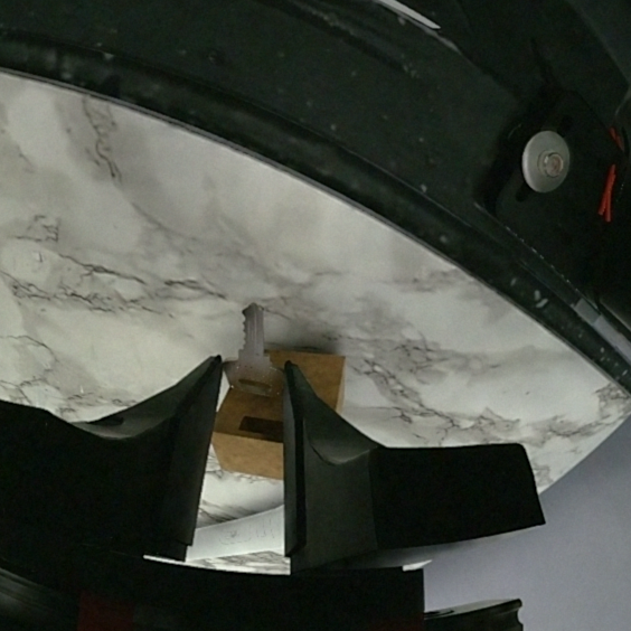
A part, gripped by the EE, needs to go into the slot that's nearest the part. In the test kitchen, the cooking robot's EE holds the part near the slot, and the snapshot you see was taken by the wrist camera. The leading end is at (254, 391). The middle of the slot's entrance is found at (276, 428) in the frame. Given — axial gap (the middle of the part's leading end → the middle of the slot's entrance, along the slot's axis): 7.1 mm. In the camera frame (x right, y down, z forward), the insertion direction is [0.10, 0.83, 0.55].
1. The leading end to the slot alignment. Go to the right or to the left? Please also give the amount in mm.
right, 6.4 mm
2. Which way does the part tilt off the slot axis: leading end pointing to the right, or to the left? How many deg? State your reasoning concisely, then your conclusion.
Leading end at (254, 391)
50 mm back along its center line: (252, 306)
If it were straight, that would be at (235, 290)
The difference has a component of 14.3 px to the right
At about 2.96 px/mm, that's 14.3 / 2.96 = 4.8 mm
Its back end leans asin(4.8 / 50) = 6° that way, so its leading end points to the left
So: left, 6°
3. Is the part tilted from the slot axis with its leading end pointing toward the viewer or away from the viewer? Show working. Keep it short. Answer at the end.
Leading end at (254, 391)
50 mm back along its center line: (252, 306)
If it were straight, that would be at (235, 290)
The difference has a component of 15.4 px toward the viewer
At about 1.5 px/mm, that's 15.4 / 1.5 = 10.3 mm
Its back end leans asin(10.3 / 50) = 12° that way, so its leading end points away from the viewer
So: away
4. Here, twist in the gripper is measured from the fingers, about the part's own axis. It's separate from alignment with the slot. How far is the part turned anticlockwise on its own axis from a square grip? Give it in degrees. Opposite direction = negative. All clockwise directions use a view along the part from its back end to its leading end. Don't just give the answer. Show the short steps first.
Across its leading end, its midline runs from (231, 387) to (278, 396)
Square in the fingers, that would run from (230, 390) to (278, 393)
So it's rolled about 9° clockwise
So: -9
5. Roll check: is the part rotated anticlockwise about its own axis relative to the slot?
yes
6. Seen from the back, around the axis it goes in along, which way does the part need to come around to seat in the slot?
Clockwise
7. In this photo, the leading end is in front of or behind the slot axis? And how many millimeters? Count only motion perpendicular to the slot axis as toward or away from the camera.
behind, 16.1 mm
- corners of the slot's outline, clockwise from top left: (243, 415), (315, 425), (311, 440), (237, 429)
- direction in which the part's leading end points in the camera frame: [-0.03, 0.71, 0.70]
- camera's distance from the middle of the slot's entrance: 15.4 cm
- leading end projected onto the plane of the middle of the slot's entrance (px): (256, 402)
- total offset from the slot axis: 17.3 mm
